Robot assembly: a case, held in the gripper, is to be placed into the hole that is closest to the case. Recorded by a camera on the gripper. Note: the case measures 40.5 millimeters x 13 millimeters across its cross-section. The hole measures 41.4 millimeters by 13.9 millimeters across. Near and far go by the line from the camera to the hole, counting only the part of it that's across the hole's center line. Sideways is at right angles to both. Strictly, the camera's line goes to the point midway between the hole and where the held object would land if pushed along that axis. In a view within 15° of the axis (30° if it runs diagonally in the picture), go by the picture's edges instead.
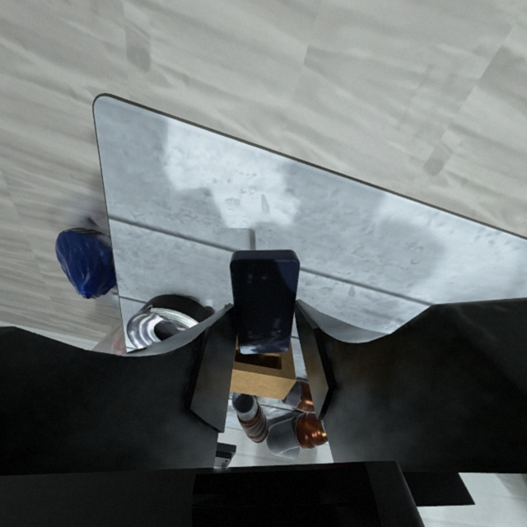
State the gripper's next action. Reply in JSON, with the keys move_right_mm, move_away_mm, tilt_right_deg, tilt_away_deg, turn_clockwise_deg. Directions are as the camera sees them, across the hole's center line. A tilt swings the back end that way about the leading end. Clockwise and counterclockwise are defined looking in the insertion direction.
{"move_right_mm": -0.2, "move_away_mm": -0.3, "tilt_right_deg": 14, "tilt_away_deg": 6, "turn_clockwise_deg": 3}
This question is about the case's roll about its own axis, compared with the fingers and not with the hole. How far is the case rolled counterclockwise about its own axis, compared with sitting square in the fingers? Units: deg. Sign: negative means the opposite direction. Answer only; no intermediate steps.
2
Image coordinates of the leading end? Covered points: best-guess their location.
(263, 346)
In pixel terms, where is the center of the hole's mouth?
(258, 357)
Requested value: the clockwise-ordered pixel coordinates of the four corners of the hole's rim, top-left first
(236, 346), (280, 354), (282, 370), (234, 361)
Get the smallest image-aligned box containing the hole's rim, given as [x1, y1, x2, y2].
[234, 346, 282, 370]
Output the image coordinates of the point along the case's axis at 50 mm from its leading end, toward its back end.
(264, 301)
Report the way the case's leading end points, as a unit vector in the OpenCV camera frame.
[0.00, 0.86, 0.51]
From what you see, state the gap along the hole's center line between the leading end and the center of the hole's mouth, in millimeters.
15.5 mm
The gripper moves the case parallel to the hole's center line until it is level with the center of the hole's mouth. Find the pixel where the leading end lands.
(259, 357)
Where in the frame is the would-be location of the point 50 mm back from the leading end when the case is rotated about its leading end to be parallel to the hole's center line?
(283, 302)
